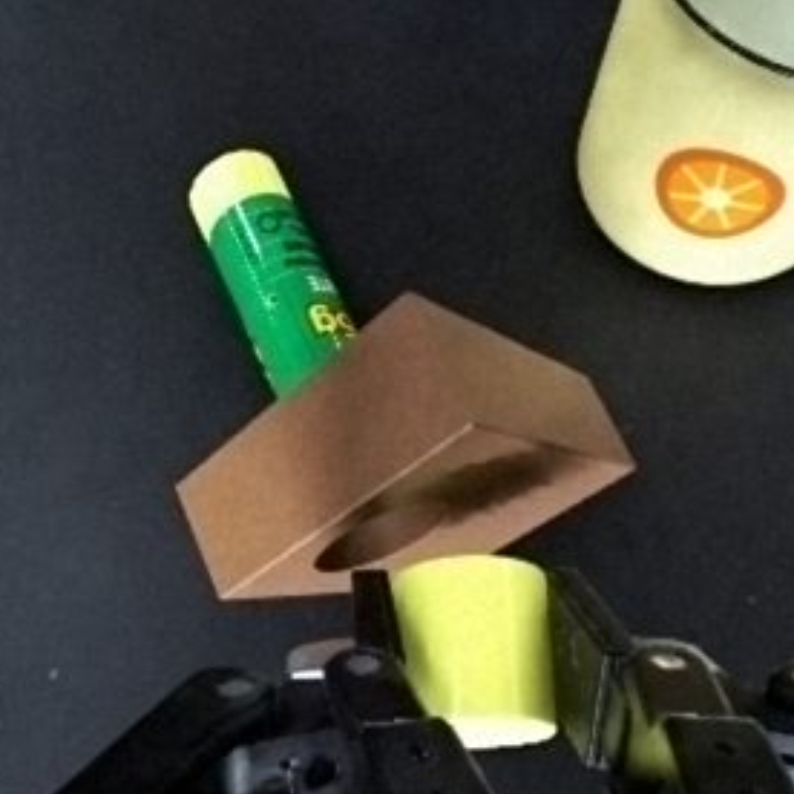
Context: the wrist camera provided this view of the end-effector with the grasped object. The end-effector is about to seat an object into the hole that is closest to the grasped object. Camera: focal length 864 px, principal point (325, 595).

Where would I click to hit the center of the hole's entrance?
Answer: (381, 538)
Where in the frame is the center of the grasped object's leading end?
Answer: (465, 582)
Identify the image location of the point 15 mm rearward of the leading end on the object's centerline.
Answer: (469, 658)
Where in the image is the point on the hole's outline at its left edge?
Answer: (315, 569)
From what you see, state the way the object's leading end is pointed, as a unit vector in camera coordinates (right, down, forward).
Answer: [0.00, -0.95, 0.31]
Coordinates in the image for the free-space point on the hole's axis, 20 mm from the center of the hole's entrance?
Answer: (419, 622)
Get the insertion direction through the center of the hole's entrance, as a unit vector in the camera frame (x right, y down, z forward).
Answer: [-0.38, -0.89, 0.24]
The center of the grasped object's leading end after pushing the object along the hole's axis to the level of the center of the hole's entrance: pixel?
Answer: (425, 498)
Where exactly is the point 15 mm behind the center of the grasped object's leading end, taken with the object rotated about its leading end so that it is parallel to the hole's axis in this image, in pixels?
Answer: (499, 652)
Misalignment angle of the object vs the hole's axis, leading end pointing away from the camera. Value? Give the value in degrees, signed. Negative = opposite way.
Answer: +8.3
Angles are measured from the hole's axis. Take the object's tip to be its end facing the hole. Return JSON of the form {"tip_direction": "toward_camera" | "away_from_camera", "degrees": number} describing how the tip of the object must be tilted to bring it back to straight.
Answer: {"tip_direction": "toward_camera", "degrees": 8.3}
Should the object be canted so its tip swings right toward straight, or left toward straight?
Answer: Left
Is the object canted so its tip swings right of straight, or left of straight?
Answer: Right
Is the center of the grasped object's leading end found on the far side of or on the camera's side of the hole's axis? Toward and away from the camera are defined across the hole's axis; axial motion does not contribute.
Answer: camera's side
